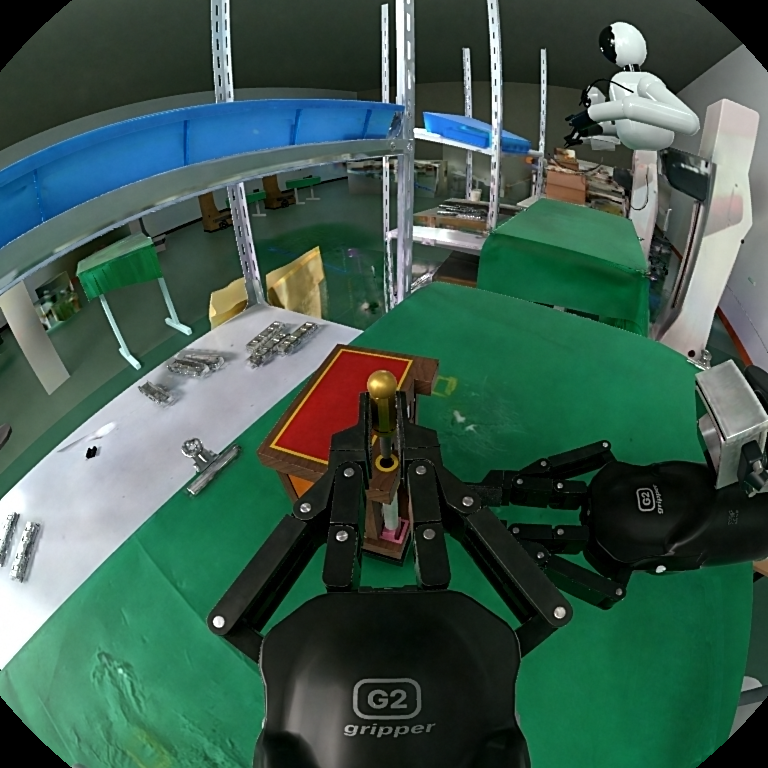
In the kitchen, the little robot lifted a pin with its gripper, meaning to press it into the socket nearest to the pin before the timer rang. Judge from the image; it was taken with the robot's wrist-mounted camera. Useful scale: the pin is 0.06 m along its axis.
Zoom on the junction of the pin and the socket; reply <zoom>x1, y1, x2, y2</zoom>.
<zoom>330, 400, 430, 500</zoom>
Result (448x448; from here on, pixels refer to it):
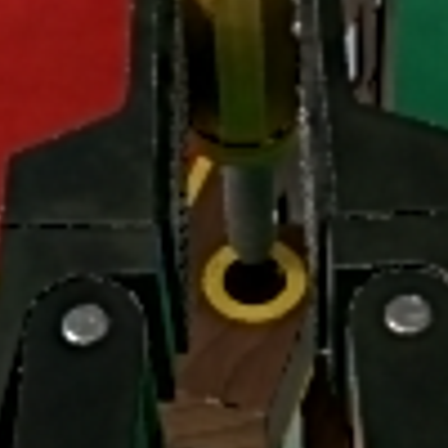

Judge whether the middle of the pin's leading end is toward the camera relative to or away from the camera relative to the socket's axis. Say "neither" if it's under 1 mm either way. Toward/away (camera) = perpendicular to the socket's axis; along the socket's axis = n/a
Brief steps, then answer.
Bottom at x=253, y=253, socket at x=254, y=279
Gap along the axis ≈ 1.1 mm
Pushed straight in, it lands at x=253, y=259
Its miss has a component of 20.0 px away from the camera
Scale that way ≈ 6.2 px/mm
Offset = 20.0 / 6.2 = 3.2 mm
=> away
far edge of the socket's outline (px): x=253, y=256
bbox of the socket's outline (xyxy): [226, 256, 283, 302]
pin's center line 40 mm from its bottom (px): x=239, y=24
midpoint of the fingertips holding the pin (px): x=240, y=14
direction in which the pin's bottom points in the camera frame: [0.04, 0.78, 0.63]
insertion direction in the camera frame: [0.05, 0.76, 0.64]
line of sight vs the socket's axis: 37°
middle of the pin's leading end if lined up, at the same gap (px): x=254, y=273
